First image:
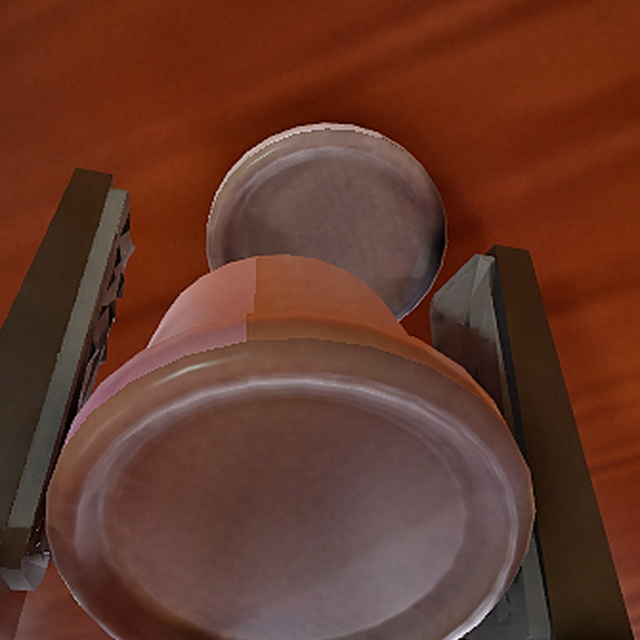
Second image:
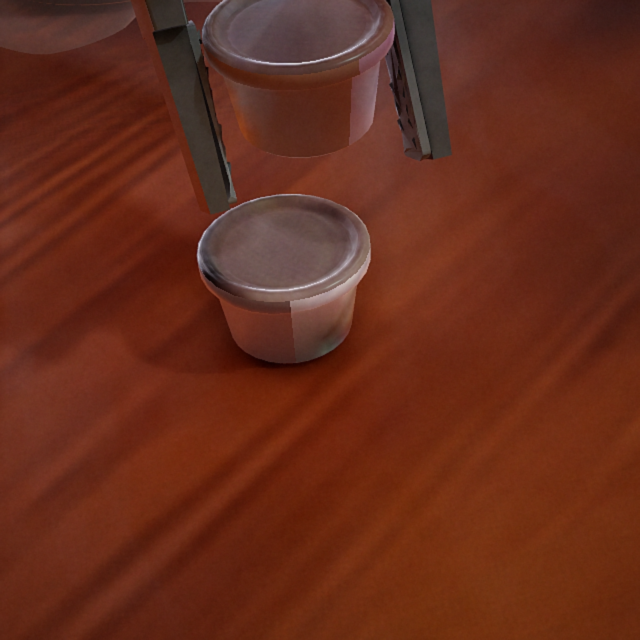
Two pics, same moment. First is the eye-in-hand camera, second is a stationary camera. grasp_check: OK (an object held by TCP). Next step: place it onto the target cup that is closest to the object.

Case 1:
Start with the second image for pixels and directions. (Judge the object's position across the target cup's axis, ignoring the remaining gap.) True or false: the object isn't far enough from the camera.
False

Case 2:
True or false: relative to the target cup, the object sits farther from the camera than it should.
True

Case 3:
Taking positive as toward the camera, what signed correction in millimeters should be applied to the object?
+4 mm

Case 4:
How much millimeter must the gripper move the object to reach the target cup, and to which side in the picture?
8 mm to the left

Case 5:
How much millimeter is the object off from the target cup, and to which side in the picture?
8 mm to the right

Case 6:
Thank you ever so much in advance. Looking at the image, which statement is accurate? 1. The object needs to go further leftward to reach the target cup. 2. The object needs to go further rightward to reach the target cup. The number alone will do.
1
